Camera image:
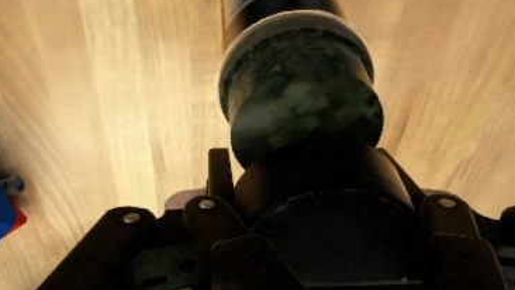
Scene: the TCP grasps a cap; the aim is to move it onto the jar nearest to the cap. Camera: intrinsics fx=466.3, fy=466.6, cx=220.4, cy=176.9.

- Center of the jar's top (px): (306, 135)
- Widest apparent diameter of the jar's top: 156 px
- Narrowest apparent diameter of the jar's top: 116 px
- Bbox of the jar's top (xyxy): [230, 68, 384, 188]

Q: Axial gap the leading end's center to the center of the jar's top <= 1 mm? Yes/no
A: No
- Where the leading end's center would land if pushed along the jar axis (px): (309, 187)
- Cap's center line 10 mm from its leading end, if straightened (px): (320, 234)
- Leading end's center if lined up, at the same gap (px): (310, 154)

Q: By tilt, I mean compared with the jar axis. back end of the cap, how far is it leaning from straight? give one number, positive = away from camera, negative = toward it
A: -4°

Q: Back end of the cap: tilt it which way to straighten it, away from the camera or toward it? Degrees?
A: Away from the camera, 4°

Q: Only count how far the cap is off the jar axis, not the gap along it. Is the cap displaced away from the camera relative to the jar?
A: Yes

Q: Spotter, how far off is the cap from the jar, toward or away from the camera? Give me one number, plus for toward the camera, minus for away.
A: -20.7 mm
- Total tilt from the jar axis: 5°
